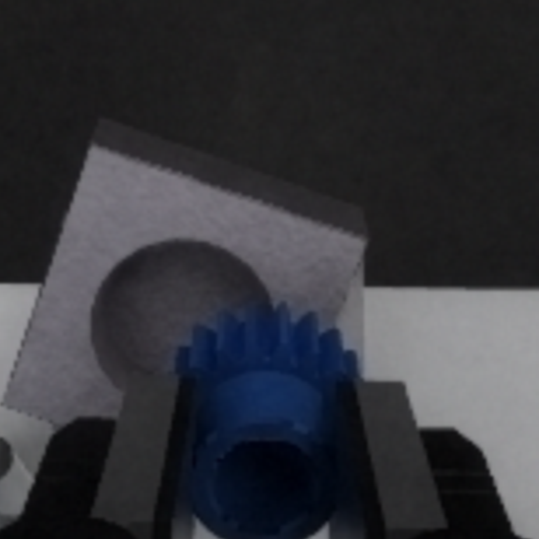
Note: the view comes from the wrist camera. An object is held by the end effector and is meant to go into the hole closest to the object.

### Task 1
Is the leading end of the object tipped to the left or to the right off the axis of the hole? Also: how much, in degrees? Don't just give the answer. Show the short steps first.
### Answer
Leading end at (264, 390)
20 mm back along its center line: (265, 485)
If it were straight, that would be at (266, 465)
The difference has a component of 0.0 px to the right
At about 10.01 px/mm, that's 0.0 / 10.01 = 0.0 mm
Its tail end leans asin(0.0 / 20) = 0° that way
So: 0 degrees

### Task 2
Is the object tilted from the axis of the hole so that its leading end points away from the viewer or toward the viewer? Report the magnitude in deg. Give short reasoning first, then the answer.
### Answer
Leading end at (264, 390)
20 mm back along its center line: (265, 485)
If it were straight, that would be at (266, 465)
The difference has a component of 20.0 px away from the viewer
At about 9.25 px/mm, that's 20.0 / 9.25 = 2.2 mm
Its tail end leans asin(2.2 / 20) = 6° that way, so its leading end points toward the viewer
So: 6 degrees toward

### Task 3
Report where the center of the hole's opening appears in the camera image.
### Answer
(183, 328)

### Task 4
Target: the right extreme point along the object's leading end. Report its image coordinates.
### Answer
(364, 395)

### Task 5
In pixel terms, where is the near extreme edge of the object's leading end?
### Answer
(270, 299)

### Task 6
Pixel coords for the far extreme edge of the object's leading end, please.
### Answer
(259, 477)

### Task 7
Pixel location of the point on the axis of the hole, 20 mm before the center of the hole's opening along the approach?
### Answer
(175, 387)

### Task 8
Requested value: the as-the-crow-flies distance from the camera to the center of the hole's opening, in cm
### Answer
19.6 cm

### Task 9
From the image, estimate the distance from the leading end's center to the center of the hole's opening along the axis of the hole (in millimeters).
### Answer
21.7

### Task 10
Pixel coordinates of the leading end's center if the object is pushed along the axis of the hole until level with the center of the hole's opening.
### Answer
(263, 326)
